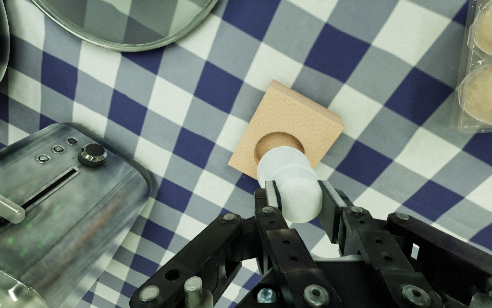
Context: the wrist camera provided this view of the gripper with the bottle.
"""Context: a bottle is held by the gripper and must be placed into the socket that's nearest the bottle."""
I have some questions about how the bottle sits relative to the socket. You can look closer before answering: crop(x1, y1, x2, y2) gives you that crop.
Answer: crop(170, 80, 370, 280)
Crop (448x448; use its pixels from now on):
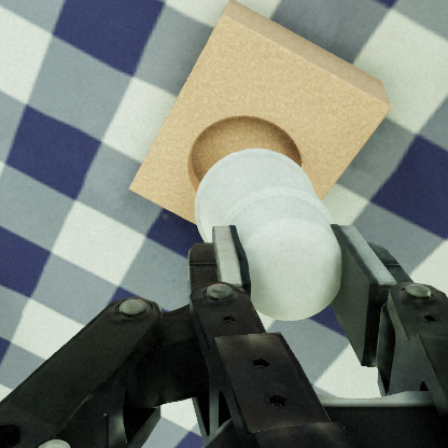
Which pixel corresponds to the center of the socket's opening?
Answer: (244, 169)
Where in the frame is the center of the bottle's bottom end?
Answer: (254, 207)
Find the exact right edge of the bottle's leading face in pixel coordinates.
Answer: (314, 214)
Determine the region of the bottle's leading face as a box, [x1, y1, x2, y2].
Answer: [194, 148, 314, 265]
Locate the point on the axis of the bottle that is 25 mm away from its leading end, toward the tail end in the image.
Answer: (264, 225)
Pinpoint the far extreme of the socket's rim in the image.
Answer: (237, 217)
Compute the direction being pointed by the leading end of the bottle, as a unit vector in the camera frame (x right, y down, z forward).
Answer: [0.00, -0.17, 0.99]
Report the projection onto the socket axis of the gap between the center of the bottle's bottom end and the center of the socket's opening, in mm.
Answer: 37
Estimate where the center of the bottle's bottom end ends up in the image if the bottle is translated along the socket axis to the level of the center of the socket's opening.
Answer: (259, 164)
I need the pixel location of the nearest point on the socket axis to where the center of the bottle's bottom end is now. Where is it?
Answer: (236, 212)
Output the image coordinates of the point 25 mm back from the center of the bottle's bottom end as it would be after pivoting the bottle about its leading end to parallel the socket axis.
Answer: (250, 244)
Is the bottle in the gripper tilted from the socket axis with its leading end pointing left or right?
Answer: Left
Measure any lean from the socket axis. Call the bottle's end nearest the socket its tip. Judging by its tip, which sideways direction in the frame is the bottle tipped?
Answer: Left
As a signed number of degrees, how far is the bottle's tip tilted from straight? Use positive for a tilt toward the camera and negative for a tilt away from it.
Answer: -17°
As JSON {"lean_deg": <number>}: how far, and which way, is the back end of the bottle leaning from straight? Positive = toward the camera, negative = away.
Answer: {"lean_deg": 17}
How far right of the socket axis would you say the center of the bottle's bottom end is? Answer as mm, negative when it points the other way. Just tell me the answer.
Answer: 6
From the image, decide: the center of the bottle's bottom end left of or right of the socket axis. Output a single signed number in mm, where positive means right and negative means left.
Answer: 6
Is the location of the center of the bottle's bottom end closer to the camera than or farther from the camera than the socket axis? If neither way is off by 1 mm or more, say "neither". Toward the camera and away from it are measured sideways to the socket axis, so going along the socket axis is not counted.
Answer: Closer
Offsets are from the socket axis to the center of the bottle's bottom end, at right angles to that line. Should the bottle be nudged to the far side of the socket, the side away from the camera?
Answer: Yes
